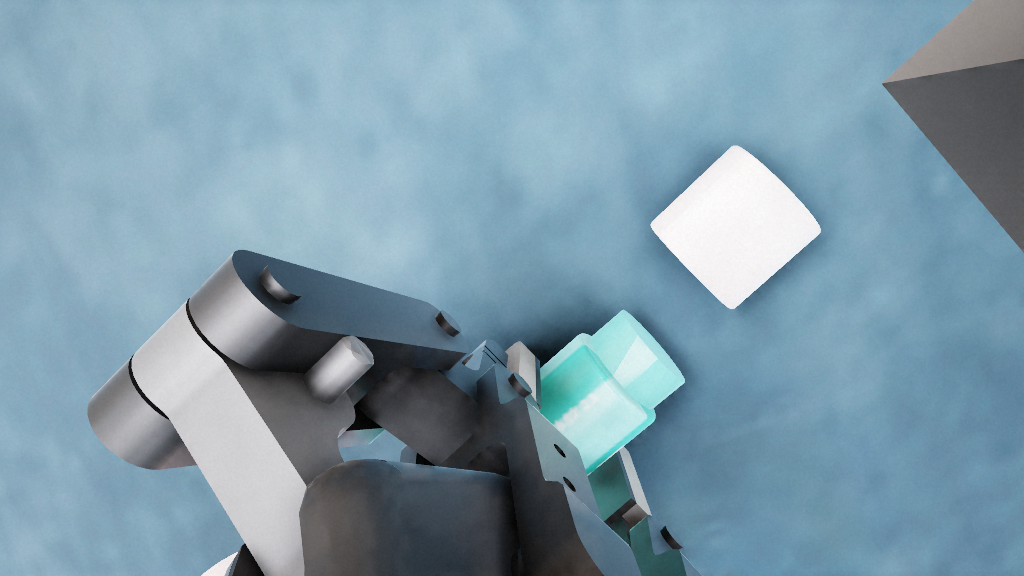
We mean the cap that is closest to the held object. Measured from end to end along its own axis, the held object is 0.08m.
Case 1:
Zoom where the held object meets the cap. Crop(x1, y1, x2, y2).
crop(530, 180, 840, 490)
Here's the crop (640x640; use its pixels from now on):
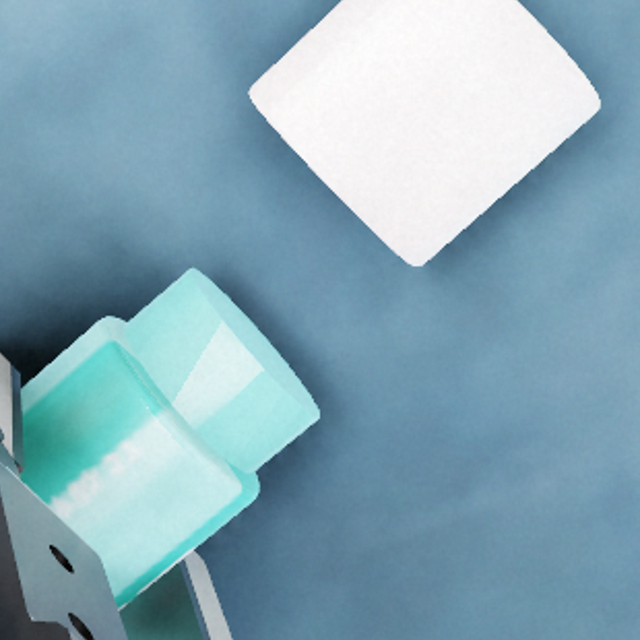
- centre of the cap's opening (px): (330, 180)
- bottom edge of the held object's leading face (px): (322, 415)
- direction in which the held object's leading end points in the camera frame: [0.72, -0.66, -0.21]
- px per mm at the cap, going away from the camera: 0.5
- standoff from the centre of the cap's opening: 17.5 mm
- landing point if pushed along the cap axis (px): (378, 230)
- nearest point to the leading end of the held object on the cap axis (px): (209, 290)
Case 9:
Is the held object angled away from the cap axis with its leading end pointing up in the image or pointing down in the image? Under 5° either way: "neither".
neither
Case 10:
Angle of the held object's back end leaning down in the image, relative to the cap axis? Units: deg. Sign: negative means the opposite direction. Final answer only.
-1
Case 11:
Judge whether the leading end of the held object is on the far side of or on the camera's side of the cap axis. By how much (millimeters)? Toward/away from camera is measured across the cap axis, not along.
Hard to tell from this view: probably between 3.0 mm to the camera's side and 15.0 mm to the far side. I'd look again from closer, or from another side.
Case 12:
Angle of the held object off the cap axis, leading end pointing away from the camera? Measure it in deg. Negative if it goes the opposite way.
1
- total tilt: 2°
